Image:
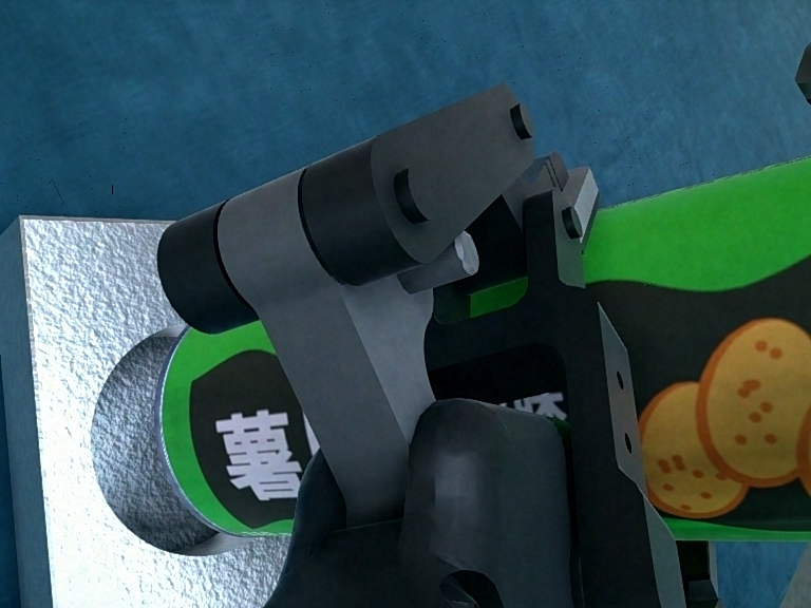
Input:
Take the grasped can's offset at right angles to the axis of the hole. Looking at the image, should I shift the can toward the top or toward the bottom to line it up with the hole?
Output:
Shift it toward the bottom of the image.
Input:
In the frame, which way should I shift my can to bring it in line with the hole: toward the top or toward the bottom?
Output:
bottom
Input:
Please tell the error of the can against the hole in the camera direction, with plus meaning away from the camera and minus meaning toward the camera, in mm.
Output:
+6.7 mm
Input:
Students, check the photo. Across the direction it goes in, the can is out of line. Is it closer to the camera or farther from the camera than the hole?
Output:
Farther
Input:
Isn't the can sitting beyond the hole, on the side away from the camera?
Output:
Yes
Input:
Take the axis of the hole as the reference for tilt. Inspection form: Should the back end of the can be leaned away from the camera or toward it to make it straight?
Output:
The back end should be leaned 13° toward the camera.
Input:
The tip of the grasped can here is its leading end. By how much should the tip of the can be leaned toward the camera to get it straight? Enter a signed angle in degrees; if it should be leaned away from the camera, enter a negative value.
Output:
-13°
